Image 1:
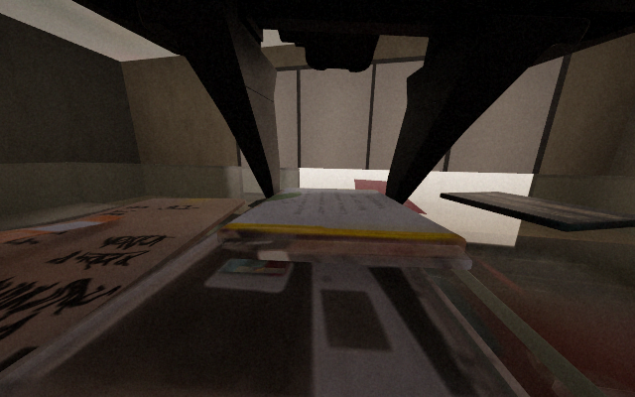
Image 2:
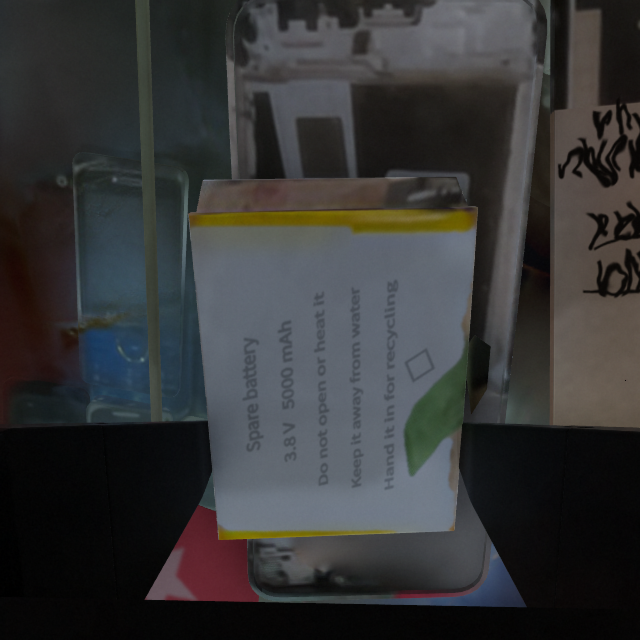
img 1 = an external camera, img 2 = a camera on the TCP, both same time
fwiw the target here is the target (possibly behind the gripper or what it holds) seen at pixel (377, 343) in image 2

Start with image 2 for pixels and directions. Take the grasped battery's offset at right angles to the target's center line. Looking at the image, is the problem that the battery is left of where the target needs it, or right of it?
It's left of it.

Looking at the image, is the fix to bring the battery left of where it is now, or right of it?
The fix is to bring it right.

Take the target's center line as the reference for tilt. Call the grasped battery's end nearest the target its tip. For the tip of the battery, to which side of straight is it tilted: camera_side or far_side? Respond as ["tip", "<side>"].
["tip", "camera_side"]

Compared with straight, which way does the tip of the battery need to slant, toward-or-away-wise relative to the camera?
Away from the camera

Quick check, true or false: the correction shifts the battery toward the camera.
True

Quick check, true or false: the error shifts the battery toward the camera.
False

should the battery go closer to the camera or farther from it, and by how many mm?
closer to the camera, 3 mm
